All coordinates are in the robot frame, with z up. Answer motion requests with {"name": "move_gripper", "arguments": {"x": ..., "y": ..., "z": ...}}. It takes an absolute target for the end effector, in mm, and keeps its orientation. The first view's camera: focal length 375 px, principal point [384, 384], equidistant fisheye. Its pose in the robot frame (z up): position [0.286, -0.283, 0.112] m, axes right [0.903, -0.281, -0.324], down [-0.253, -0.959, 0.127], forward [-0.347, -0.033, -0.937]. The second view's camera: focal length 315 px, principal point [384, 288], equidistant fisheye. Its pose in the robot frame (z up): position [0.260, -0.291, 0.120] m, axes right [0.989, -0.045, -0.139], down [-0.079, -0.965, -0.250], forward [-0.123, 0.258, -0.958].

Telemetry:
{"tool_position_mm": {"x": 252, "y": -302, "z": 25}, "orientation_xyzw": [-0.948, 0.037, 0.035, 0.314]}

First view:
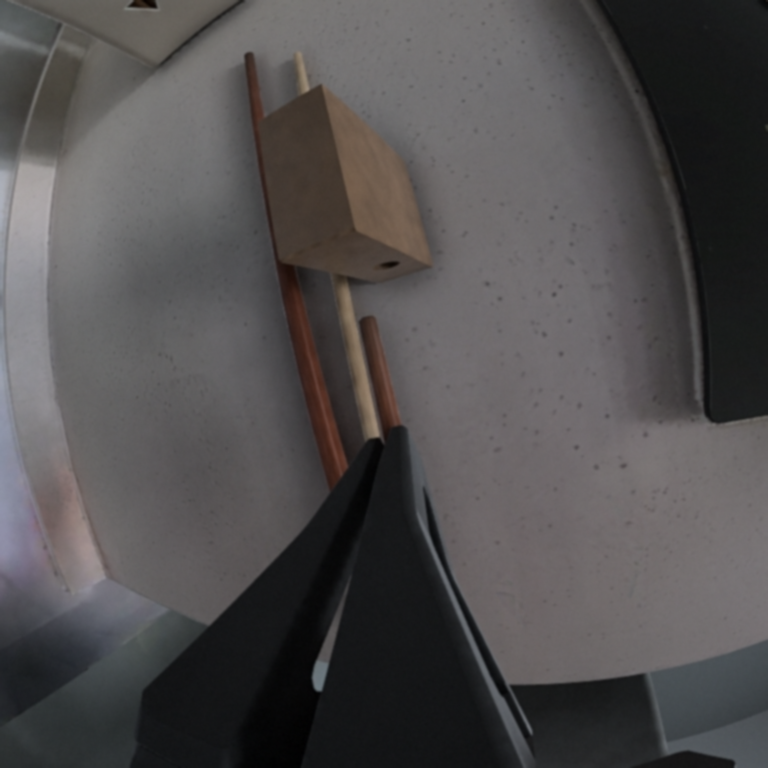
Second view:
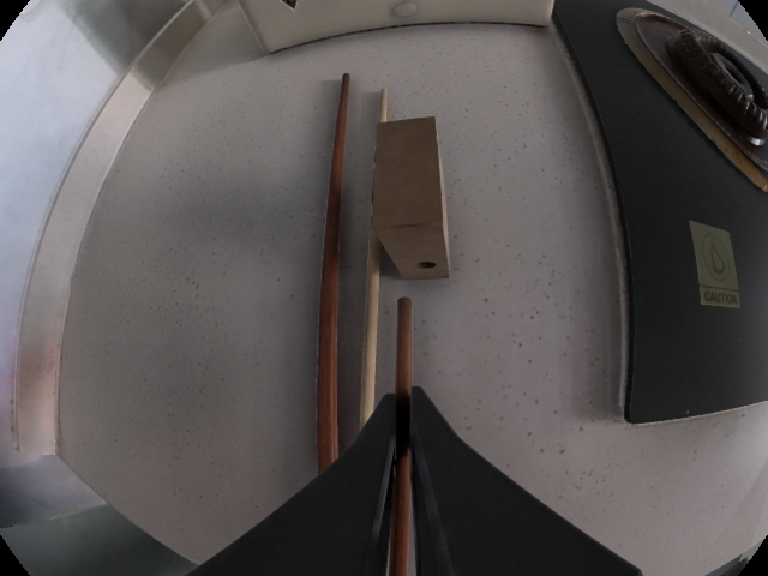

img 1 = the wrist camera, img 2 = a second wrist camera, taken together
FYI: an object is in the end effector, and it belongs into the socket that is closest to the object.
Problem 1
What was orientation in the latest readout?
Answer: [-0.948, 0.037, 0.035, 0.314]
